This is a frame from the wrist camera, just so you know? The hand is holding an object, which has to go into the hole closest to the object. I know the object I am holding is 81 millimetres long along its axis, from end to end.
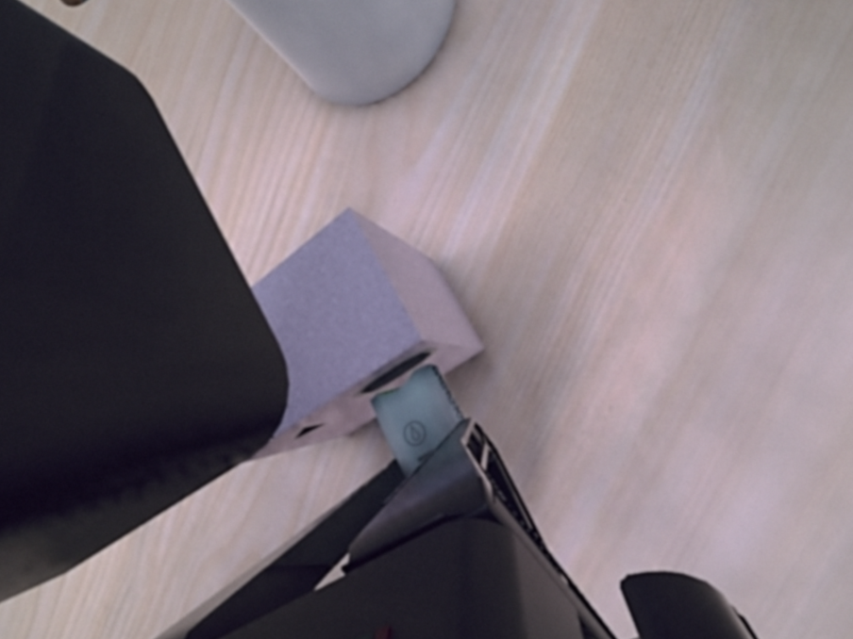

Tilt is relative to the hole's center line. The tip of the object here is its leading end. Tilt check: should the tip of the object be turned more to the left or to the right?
left

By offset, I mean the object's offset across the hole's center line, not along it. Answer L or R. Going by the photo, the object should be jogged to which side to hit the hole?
L

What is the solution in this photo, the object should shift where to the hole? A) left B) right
A

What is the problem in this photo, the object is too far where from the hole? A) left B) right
B

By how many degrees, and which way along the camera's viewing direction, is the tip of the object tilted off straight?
5° away from the camera

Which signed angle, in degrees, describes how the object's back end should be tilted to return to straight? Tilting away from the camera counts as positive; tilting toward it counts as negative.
+5°
